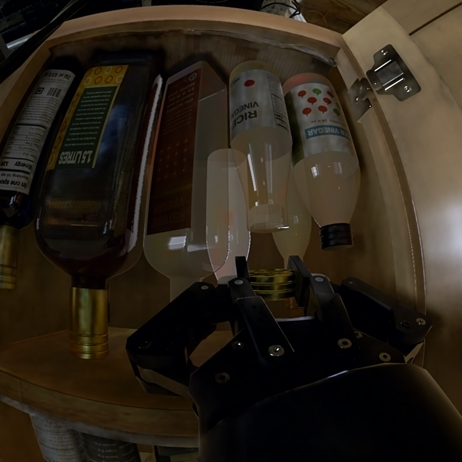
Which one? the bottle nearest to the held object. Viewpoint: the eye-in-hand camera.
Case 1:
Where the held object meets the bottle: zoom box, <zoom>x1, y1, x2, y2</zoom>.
<zoom>190, 160, 350, 320</zoom>
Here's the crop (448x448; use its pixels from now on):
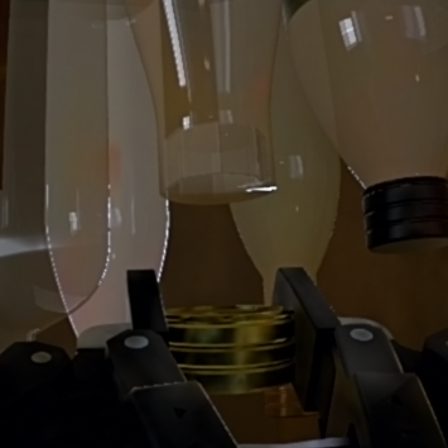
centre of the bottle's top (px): (217, 190)
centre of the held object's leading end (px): (224, 309)
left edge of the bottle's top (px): (159, 194)
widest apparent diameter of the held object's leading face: 141 px
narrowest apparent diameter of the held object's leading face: 9 px
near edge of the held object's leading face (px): (224, 314)
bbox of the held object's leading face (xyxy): [153, 305, 294, 315]
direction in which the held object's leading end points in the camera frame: [-0.02, -0.99, 0.11]
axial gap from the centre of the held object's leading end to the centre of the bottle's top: 33.6 mm
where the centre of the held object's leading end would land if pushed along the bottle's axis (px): (217, 175)
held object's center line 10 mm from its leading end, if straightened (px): (225, 351)
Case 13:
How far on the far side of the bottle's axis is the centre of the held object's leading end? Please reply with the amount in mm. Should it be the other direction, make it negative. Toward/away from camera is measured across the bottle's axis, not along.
-14.8
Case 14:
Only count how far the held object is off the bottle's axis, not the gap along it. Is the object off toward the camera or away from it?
toward
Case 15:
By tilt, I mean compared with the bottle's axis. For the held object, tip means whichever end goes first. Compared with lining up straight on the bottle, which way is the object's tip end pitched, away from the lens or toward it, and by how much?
Toward the lens, 8°
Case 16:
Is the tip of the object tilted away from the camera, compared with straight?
No
